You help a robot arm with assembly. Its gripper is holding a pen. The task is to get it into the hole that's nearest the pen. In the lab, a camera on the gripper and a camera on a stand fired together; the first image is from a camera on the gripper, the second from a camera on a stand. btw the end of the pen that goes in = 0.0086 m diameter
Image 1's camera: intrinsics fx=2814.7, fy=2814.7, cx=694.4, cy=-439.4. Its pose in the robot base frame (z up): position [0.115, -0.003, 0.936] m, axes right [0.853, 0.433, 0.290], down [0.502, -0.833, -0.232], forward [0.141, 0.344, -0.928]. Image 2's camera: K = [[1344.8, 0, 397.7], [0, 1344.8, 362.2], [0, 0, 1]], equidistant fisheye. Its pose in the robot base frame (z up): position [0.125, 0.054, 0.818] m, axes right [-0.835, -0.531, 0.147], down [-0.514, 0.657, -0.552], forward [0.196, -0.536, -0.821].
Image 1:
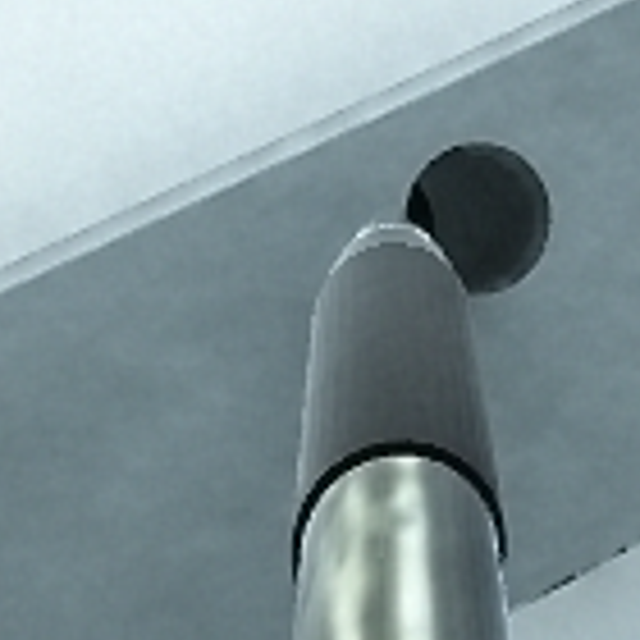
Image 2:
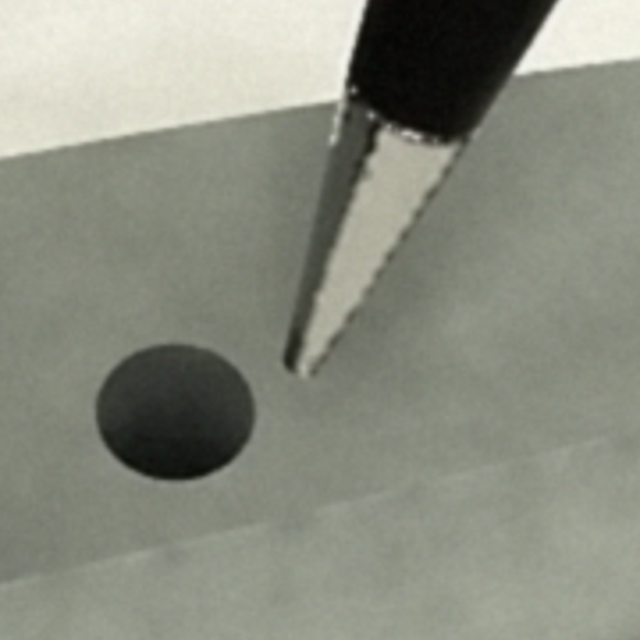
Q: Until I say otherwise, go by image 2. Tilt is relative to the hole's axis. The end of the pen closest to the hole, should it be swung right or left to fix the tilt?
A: It should be swung right.

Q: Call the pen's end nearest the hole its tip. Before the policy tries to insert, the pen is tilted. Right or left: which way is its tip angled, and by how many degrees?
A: Left, 11 degrees

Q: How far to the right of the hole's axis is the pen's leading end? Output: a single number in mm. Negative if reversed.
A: 7.3

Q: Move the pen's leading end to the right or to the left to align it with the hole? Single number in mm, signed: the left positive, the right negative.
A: 7.3

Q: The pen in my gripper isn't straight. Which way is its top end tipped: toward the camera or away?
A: Away from the camera.
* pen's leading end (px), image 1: (389, 223)
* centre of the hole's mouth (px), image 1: (478, 218)
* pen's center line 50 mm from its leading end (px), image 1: (396, 431)
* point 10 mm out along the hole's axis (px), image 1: (512, 216)
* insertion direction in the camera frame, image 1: [-0.29, 0.23, 0.93]
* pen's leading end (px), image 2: (300, 365)
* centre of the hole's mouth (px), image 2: (175, 410)
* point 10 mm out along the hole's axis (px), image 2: (177, 317)
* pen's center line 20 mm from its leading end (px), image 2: (416, 93)
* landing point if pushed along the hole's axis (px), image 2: (291, 423)
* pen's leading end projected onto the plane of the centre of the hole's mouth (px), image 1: (370, 224)

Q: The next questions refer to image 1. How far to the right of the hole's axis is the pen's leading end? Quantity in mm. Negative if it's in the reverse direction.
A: -7.3

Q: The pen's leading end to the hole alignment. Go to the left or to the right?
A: right
